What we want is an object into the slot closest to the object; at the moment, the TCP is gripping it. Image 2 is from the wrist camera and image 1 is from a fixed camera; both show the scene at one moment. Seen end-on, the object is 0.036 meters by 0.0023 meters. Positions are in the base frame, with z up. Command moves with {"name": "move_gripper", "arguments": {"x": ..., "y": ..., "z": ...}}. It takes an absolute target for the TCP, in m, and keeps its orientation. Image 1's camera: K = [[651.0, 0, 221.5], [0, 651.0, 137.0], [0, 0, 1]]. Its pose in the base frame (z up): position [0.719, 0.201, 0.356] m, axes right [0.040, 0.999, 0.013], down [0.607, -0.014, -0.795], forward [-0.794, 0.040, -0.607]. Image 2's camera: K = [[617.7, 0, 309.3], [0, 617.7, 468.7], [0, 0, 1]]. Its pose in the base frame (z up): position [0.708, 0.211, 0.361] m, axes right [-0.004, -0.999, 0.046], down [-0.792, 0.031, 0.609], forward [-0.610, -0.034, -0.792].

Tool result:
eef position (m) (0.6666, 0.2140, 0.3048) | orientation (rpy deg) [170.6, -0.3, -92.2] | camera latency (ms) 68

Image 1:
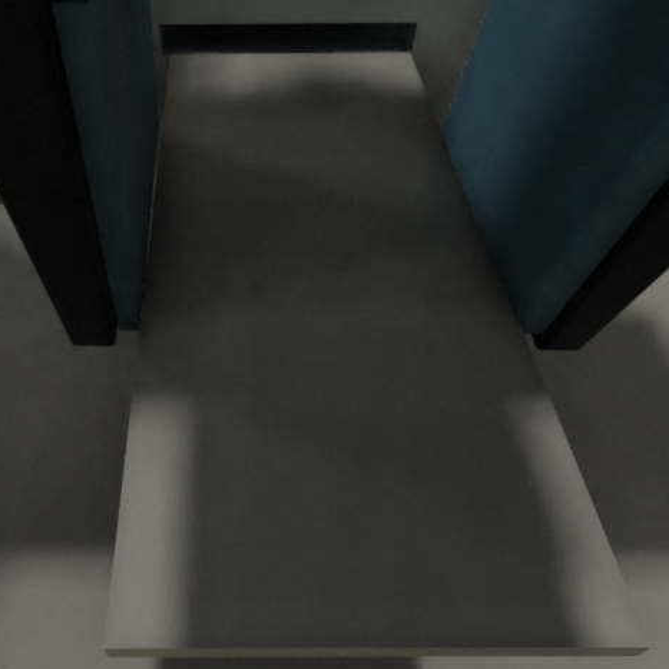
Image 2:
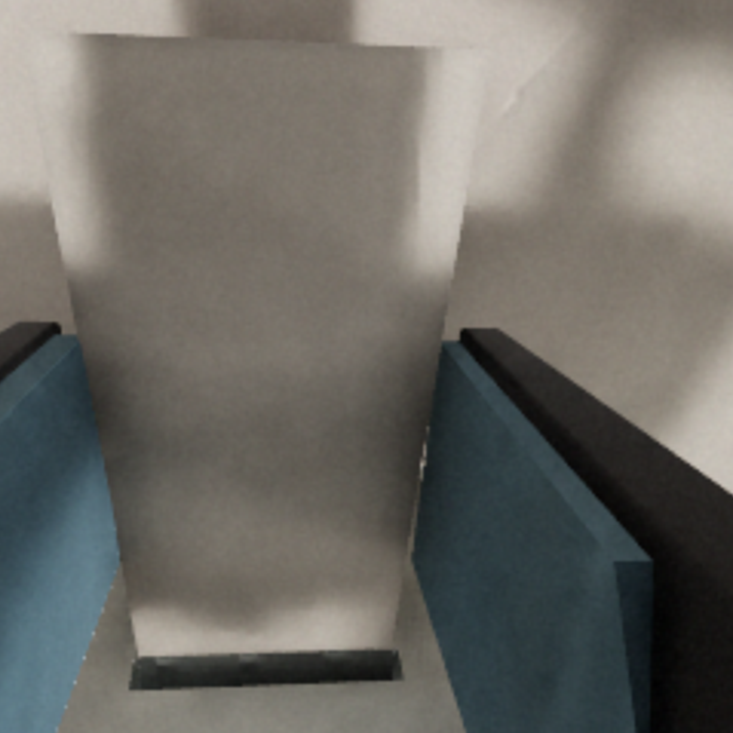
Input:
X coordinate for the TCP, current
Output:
0.6666
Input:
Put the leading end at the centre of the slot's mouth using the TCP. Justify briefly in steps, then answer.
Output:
Now at (0.6666, 0.2140, 0.3048)
Move by (-0.0030, -0.0001, 0.0019)
x: 0.6666 - 0.0030 = 0.6636
y: 0.2140 - 0.0001 = 0.2139
z: 0.3048 + 0.0019 = 0.3067
Final answer: {"name": "move_gripper", "arguments": {"x": 0.6636, "y": 0.2139, "z": 0.3067}}
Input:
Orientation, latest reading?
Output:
[170.6, -0.3, -92.2]
